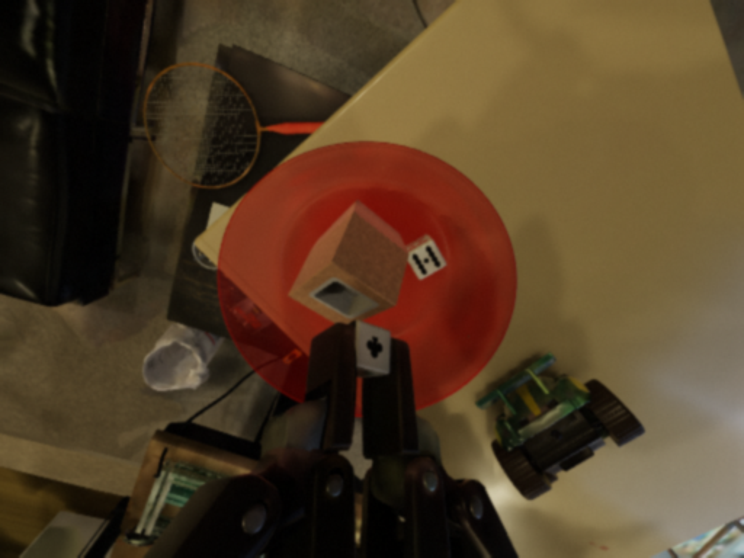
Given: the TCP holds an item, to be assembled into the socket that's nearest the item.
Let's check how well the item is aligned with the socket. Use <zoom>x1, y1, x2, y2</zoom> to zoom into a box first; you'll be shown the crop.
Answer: <zoom>260, 230, 470, 440</zoom>
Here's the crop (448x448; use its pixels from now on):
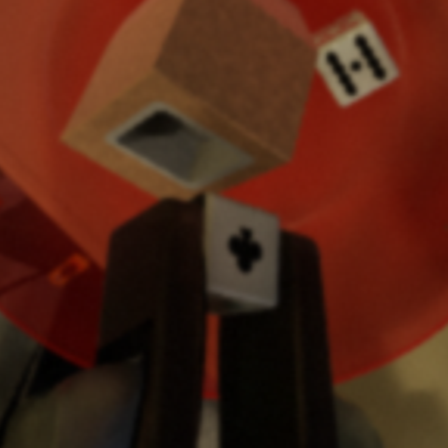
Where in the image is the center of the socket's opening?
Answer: (177,149)
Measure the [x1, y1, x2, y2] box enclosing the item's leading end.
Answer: [151, 187, 282, 229]
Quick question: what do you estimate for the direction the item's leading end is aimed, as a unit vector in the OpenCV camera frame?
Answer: [0.07, -0.89, 0.45]
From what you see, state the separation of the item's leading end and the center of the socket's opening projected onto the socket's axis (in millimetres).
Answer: 8 mm
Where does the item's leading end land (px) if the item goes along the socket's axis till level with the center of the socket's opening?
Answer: (228,173)
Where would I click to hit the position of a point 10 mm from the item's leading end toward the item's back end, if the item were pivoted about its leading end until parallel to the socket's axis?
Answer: (199,263)
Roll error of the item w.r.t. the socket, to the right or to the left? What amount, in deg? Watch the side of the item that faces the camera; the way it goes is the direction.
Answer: Right, 6°
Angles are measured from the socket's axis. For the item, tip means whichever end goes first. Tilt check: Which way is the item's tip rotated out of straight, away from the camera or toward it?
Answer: The tip is rotated 7° toward the camera.
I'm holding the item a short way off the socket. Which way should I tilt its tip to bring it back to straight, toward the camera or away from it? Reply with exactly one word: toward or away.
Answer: away
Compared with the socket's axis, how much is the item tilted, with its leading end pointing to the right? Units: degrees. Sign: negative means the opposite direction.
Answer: -12
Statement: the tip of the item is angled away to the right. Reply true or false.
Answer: false
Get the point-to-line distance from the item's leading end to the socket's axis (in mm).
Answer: 10 mm
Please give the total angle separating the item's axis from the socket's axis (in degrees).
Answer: 14°
